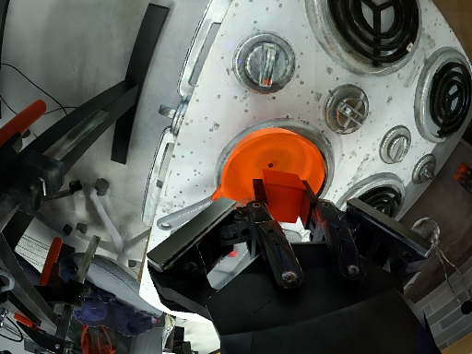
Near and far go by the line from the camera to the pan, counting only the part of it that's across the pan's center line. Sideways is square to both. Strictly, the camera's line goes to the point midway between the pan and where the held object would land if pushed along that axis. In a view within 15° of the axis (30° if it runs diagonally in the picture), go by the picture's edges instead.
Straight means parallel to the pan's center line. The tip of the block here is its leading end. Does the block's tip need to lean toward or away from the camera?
It needs to lean toward the camera.
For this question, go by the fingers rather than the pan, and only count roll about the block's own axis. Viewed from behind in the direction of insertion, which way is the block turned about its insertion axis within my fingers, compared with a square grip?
Clockwise
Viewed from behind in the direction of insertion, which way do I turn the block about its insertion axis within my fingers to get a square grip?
Anticlockwise
